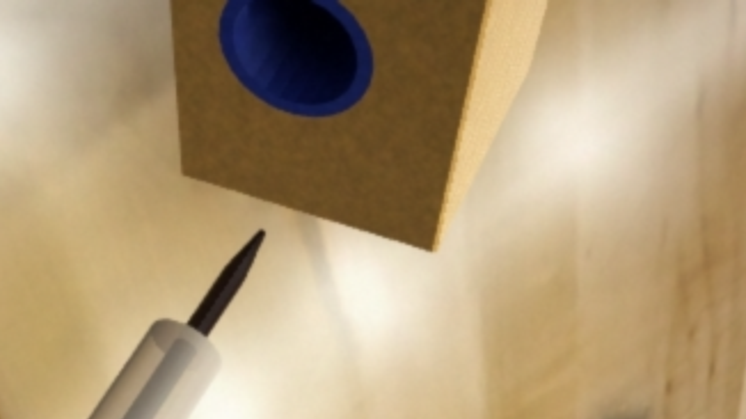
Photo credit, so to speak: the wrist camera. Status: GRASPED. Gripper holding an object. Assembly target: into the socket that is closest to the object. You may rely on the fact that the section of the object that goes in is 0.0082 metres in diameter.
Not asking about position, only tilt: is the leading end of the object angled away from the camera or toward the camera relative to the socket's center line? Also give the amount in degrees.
toward, 2.2°

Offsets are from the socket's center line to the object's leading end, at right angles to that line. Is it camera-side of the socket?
No.

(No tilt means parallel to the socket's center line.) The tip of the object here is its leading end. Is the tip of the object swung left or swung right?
It's swung right.

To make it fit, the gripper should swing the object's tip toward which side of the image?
Left

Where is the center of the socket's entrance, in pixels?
(293, 51)

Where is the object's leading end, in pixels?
(262, 232)

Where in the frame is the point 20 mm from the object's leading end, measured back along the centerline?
(165, 376)

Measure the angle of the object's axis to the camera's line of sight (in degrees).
55.7°

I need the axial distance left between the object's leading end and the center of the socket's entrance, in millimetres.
14.5 mm

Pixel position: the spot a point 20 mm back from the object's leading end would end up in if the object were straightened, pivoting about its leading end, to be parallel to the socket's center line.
(176, 379)

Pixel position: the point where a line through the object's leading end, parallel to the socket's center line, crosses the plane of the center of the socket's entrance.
(318, 135)
